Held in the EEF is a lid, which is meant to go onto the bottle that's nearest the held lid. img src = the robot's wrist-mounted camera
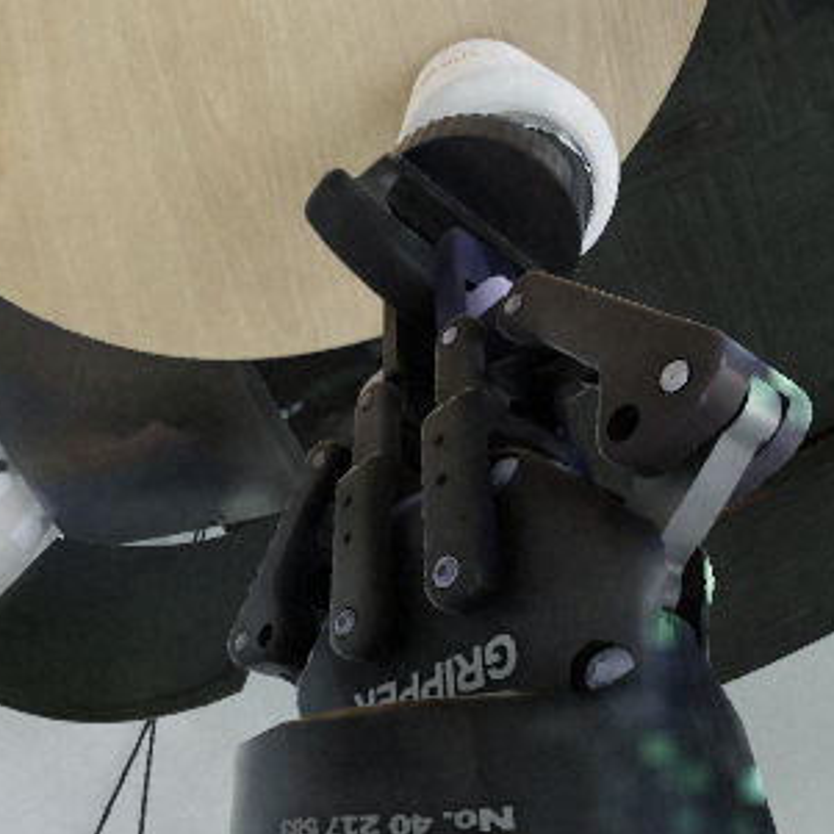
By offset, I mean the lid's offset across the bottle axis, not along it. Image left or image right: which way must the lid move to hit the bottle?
Image right
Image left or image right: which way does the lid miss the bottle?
Image left
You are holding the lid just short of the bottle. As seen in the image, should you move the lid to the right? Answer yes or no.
Yes
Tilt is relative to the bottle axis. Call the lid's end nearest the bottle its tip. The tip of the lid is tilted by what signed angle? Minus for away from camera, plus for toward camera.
+7°
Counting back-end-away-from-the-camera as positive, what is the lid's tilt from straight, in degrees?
7 degrees
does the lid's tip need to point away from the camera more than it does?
yes
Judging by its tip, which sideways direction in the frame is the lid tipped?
Right
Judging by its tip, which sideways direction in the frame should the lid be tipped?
Left
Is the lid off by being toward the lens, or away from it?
Toward the lens, 5.8 mm.
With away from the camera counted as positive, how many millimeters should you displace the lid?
5.8 mm
